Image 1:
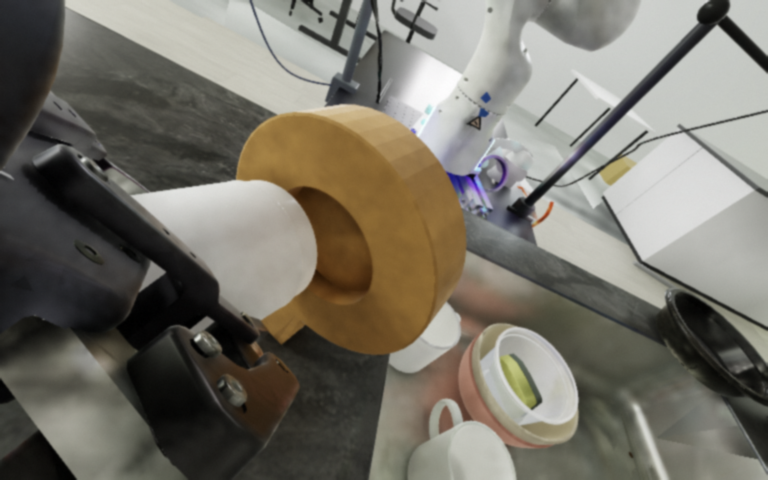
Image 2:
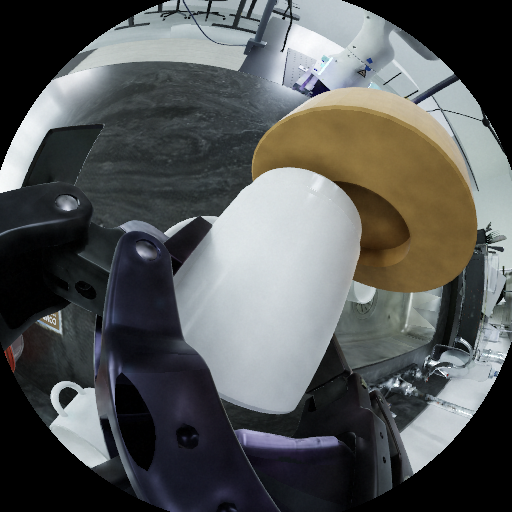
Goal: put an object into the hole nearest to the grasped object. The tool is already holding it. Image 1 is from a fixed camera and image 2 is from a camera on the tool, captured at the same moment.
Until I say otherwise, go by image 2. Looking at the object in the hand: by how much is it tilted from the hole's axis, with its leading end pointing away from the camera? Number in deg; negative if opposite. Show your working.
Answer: If it were straight, the object would be seen about 60° from end-on
It's seen about 49° from end-on
Its tail end leans 60 - 49 = 11° nearer to the camera, so its leading end points further from the camera
Answer: 11
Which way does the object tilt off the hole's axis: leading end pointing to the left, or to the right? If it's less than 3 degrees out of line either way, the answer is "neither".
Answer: Left
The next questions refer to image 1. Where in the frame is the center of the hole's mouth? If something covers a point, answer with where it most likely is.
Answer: (319, 249)
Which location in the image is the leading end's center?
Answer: (270, 240)
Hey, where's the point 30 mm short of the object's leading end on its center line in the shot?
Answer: (224, 257)
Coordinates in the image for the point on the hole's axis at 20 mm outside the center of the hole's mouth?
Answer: (291, 266)
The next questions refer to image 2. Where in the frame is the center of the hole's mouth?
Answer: (351, 231)
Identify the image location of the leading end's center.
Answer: (302, 218)
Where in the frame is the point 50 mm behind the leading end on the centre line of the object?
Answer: (260, 295)
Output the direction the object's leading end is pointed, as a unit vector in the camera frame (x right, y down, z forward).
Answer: [0.49, -0.77, 0.41]
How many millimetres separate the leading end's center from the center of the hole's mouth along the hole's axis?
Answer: 9.4 mm
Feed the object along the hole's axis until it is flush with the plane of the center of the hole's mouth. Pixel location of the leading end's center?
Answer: (310, 207)
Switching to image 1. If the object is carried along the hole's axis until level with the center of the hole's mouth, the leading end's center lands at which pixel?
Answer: (283, 233)
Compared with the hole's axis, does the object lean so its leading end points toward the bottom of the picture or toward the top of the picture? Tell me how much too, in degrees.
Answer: Down, 5 degrees
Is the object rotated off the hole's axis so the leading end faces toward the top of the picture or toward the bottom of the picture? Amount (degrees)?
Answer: Down, 5 degrees
